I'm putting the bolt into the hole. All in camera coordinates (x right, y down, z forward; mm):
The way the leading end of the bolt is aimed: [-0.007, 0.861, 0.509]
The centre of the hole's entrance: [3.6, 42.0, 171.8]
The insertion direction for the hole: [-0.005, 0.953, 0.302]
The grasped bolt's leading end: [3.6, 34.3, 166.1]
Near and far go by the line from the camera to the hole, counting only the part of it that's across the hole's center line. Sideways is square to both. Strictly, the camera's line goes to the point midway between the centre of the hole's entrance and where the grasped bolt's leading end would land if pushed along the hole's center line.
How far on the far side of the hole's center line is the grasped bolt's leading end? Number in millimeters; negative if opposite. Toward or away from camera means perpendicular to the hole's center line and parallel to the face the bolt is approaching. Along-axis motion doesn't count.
-3.0

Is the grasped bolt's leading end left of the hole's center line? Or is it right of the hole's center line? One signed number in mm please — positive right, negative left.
0.0

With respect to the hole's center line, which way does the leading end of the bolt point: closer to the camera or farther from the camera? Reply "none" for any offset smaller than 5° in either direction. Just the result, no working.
farther

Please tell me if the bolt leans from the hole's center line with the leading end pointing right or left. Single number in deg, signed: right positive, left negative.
0
